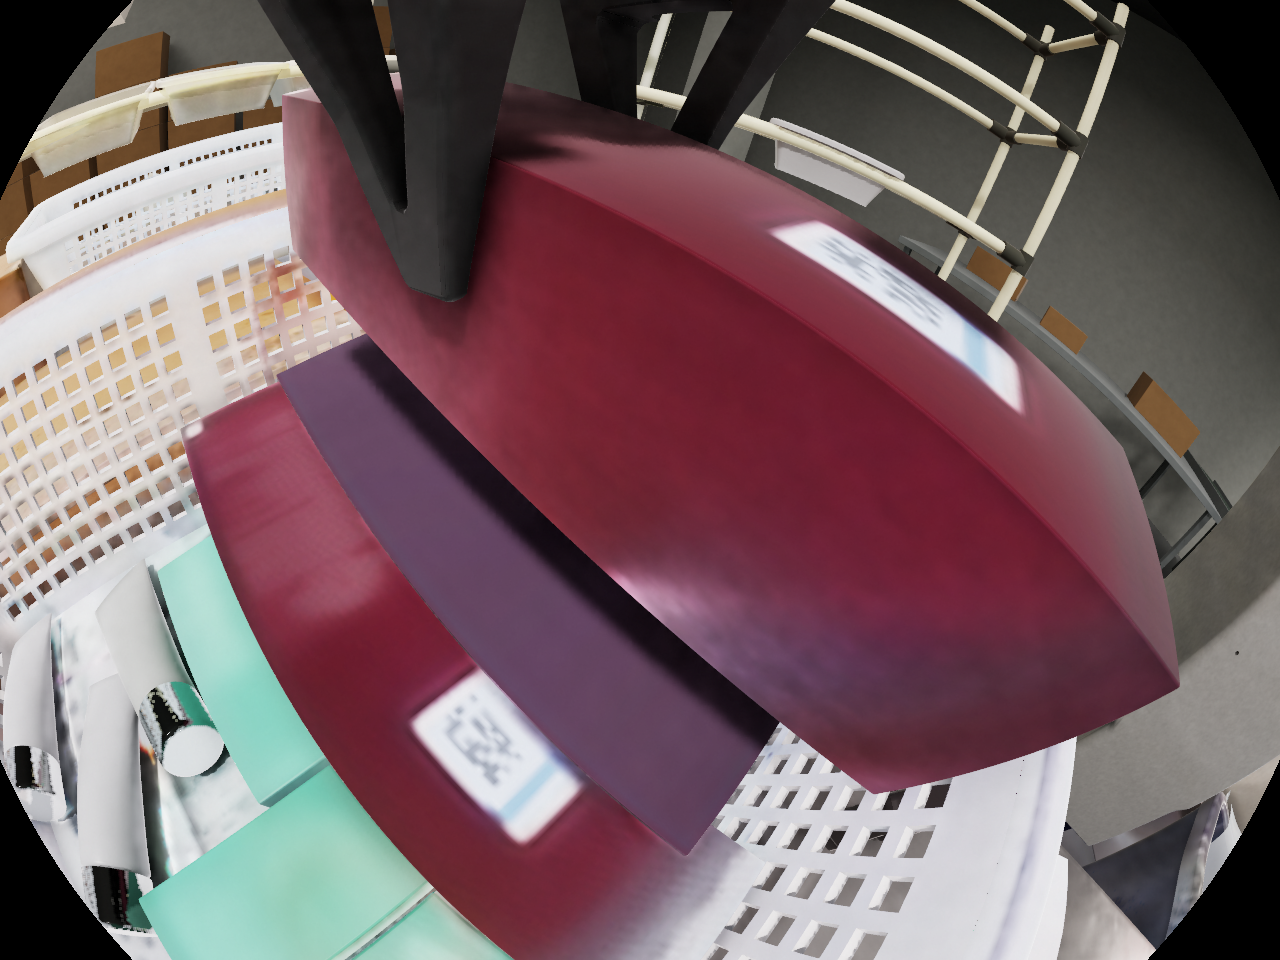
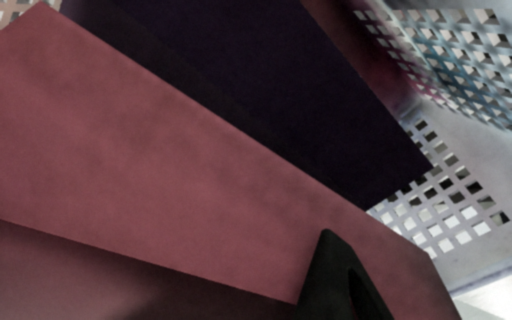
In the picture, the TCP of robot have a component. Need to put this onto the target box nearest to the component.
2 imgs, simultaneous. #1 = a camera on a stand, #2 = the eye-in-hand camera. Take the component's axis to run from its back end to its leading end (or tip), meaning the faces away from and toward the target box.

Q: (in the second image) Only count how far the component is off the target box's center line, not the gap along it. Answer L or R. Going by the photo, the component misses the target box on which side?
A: R

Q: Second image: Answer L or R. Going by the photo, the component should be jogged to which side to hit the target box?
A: L

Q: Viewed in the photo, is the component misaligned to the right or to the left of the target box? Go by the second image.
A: Right

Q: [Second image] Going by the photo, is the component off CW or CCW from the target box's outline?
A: It's off 2° CCW.

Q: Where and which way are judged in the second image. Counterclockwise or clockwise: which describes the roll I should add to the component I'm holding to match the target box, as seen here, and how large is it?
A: Clockwise, 2°.

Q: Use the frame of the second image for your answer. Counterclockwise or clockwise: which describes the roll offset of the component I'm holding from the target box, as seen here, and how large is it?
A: Counterclockwise, 2°.

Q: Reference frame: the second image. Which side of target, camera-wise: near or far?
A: Near.

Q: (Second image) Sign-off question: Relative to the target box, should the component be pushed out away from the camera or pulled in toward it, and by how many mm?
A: Out away from the camera, 1.3 mm

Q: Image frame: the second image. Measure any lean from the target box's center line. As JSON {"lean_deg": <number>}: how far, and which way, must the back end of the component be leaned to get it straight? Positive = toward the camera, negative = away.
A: {"lean_deg": 6}

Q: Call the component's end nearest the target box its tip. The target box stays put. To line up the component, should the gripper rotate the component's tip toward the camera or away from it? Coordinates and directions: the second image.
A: Rotate the tip 6° away from the camera.
